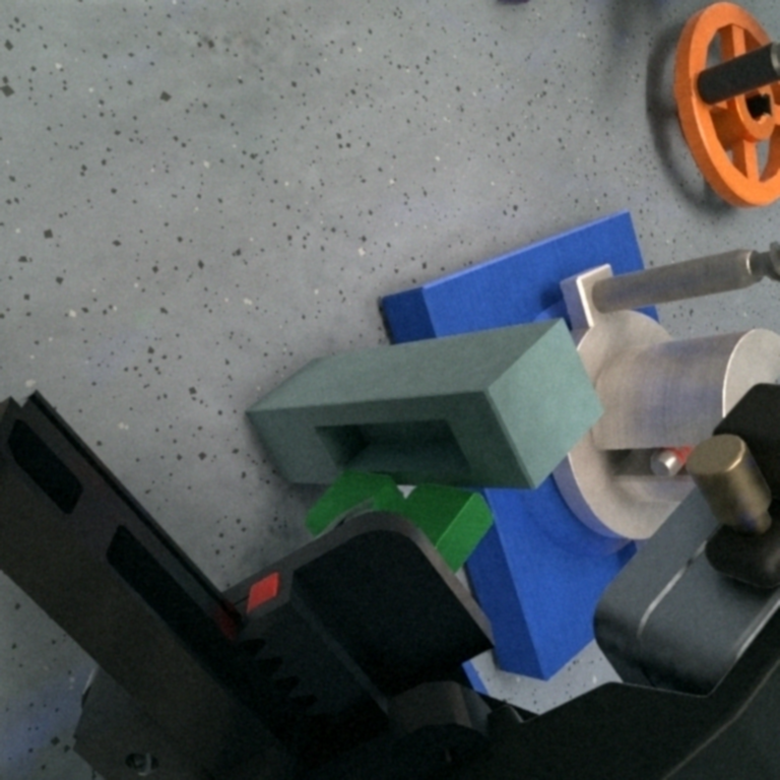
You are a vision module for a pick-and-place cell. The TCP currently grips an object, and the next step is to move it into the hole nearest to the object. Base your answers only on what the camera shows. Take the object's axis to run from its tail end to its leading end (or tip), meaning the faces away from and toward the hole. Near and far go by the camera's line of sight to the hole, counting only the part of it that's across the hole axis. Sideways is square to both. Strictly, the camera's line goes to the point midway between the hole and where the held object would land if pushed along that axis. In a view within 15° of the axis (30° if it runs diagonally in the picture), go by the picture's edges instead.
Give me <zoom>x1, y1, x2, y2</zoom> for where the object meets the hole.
<zoom>190, 230, 620, 660</zoom>
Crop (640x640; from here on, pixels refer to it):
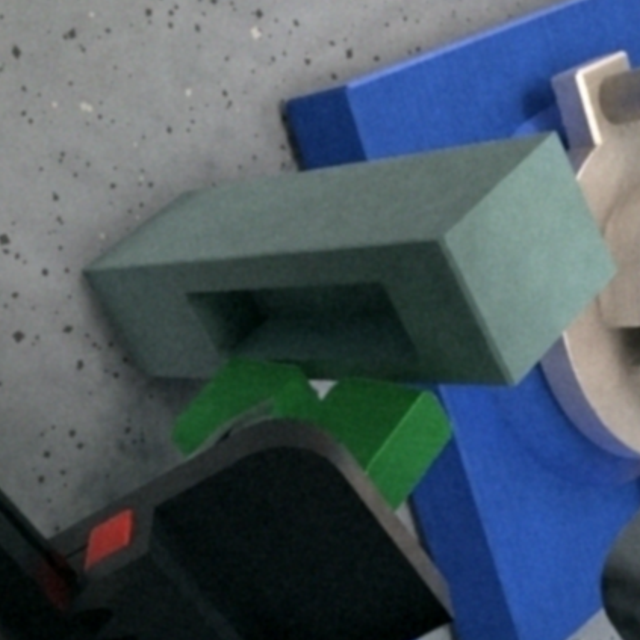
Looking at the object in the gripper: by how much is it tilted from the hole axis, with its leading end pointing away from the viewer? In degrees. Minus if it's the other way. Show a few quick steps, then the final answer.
If it were straight, the object would be seen about 58° from end-on
It's seen about 66° from end-on
Its tail end leans 66 - 58 = 8° away from the viewer, so its leading end points toward the viewer
=> -8
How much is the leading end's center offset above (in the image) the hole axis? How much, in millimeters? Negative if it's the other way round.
-12.8
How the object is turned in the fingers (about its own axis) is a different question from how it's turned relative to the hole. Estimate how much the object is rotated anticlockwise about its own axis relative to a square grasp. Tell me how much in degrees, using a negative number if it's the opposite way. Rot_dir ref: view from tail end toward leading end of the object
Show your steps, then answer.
Across its leading end, its midline runs from (323,366) to (351,409)
Square in the fingers, that would run from (321,366) to (354,409)
So it's rolled about 6° clockwise
=> -6
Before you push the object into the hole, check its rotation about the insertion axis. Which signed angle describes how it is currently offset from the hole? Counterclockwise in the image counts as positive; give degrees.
-6°
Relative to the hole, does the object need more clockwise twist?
No.
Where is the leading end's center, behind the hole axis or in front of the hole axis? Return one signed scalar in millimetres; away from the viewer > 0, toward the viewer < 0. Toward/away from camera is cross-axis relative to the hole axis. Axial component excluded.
-0.4
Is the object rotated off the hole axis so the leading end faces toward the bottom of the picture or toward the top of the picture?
Up
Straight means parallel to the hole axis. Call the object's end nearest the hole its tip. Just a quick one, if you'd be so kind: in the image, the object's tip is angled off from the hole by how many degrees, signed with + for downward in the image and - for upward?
-6°
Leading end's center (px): (338,388)
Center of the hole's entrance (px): (293,323)
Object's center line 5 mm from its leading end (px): (320,409)
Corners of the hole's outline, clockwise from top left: (184,292), (381,281), (421,360), (221,358)
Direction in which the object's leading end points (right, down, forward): [0.59, -0.66, 0.47]
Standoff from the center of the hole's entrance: 2.4 mm
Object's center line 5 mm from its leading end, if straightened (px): (319,406)
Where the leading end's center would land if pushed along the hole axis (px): (346,379)
